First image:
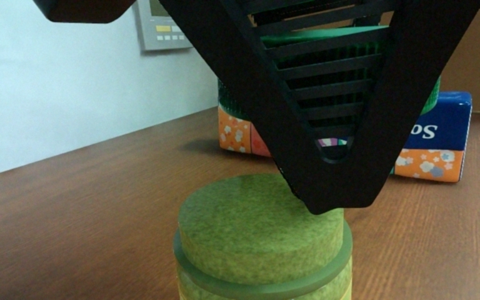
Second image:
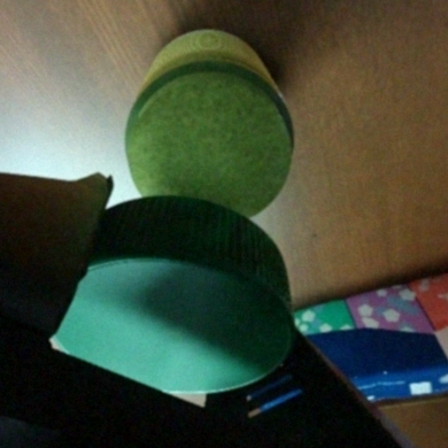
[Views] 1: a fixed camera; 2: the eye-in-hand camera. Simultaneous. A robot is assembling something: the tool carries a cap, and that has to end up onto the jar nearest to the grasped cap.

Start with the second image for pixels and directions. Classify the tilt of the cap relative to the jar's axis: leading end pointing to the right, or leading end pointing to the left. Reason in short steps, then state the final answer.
Leading end at (178, 283)
20 mm back along its center line: (169, 342)
If it were straight, that would be at (173, 343)
The difference has a component of 4.1 px to the left
At about 3.82 px/mm, that's 4.1 / 3.82 = 1.1 mm
Its rear end leans asin(1.1 / 20) = 3° that way, so its leading end points to the right
Answer: right

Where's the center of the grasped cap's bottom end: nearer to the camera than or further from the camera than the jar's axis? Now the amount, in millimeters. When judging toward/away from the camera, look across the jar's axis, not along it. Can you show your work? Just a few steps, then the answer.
The second image: leading end at (178, 283), jar at (210, 168)
The first image: leading end at (319, 97), jar at (258, 203)
Let g be the gap along the axis, d the offset away from the second image's camera, and s the offset to the right in the second image
s ≈ -8.8 mm
In the second image it looks 35.1 mm out along the axis: 0.5 g + 0.87 d + 0.07 s = 35.1
In the first image it looks 33.4 mm out along the axis: 0.88 g + 0.23 d + 0.42 s = 33.4
Solving: g = 37.0 mm, d = 19.8 mm
Answer: further, 19.8 mm

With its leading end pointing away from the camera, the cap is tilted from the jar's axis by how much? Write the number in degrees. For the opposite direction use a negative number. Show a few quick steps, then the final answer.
Leading end at (178, 283)
20 mm back along its center line: (169, 342)
If it were straight, that would be at (173, 343)
The difference has a component of 0.9 px nearer to the camera
At about 1.91 px/mm, that's 0.9 / 1.91 = 0.5 mm
Its rear end leans asin(0.5 / 20) = 1° that way, so its leading end points further from the camera
Answer: +1
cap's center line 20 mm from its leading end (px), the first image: (320, 32)
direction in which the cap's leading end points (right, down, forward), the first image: [0.07, 0.93, 0.37]
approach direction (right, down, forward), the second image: [0.00, -0.66, 0.75]
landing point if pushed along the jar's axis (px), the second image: (185, 210)
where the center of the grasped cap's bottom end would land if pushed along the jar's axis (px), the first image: (318, 197)
